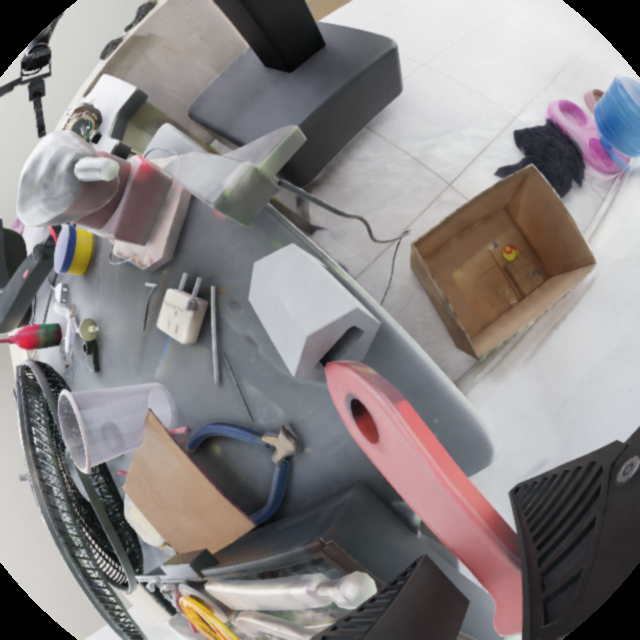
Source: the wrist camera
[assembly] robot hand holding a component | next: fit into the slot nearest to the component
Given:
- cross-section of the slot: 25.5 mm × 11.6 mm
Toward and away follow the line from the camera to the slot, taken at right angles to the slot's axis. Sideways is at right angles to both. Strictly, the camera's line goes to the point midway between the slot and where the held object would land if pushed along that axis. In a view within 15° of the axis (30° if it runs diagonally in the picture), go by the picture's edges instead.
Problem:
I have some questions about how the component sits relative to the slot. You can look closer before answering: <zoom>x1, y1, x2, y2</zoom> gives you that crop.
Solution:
<zoom>260, 280, 510, 530</zoom>
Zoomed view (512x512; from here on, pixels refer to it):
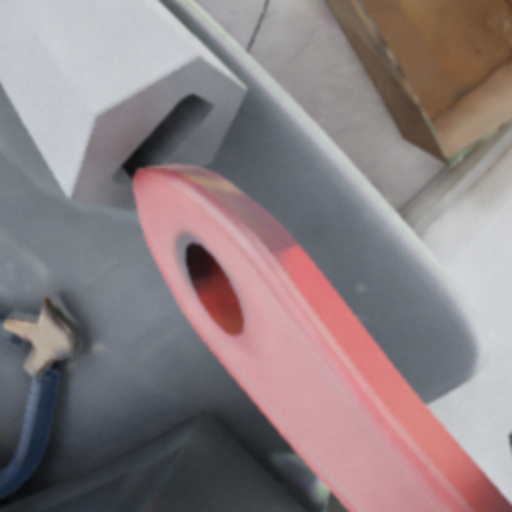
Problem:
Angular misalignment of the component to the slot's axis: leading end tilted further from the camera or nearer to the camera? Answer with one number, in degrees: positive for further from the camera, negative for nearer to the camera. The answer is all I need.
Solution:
3.8
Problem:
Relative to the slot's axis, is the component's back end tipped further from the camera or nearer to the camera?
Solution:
nearer
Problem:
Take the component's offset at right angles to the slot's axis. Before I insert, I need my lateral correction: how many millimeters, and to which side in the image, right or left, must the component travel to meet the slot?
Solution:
5.6 mm, right
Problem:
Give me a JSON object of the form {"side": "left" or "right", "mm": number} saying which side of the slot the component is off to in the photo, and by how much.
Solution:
{"side": "left", "mm": 5.6}
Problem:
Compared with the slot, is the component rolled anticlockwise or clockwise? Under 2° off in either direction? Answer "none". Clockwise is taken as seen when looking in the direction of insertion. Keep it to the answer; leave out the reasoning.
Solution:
anticlockwise
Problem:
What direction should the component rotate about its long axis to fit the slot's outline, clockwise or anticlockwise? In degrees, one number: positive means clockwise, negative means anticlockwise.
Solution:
22.4
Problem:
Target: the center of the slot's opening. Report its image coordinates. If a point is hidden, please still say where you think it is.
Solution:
(162,143)
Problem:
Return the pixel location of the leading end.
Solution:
(149,170)
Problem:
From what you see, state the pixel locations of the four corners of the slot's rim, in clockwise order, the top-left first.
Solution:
(189,90), (216,105), (138,189), (106,180)
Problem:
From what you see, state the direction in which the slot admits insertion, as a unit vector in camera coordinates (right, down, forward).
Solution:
[-0.49, -0.61, 0.62]
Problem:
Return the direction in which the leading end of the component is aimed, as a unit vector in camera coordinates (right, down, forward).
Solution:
[-0.49, -0.56, 0.67]
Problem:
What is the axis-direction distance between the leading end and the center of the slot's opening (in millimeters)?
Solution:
3.2 mm
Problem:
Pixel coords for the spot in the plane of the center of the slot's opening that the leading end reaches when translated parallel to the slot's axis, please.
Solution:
(141,160)
